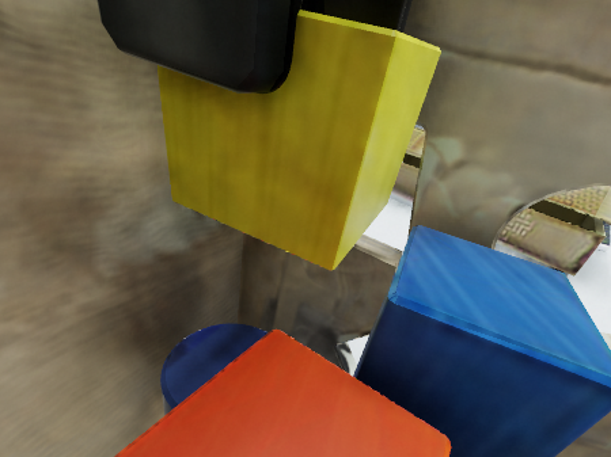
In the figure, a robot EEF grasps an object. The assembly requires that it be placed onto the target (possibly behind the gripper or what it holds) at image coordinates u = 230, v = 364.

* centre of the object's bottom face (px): (293, 204)
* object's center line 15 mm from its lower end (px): (305, 117)
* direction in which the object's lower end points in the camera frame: [-0.18, 0.78, 0.60]
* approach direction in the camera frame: [-0.19, 0.82, 0.54]
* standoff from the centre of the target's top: 38.2 mm
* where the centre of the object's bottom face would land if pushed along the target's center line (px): (270, 345)
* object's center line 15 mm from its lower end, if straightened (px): (307, 116)

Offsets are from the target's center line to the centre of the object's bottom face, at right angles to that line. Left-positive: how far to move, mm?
8.8 mm

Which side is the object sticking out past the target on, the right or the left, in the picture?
right

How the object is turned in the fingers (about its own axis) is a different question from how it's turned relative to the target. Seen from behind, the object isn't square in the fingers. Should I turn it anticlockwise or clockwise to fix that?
clockwise

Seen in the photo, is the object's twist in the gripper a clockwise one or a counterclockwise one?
It's a counterclockwise twist.

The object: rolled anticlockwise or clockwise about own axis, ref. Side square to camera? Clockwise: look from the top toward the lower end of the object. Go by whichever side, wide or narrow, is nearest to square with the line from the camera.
clockwise

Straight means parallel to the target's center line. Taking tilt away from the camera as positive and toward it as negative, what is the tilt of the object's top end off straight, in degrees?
-4°

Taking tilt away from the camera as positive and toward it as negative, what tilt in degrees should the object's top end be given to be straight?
+4°

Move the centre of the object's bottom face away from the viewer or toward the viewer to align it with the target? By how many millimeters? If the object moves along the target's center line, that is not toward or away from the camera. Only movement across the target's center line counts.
6.5 mm toward

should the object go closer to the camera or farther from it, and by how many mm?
closer to the camera, 6.5 mm
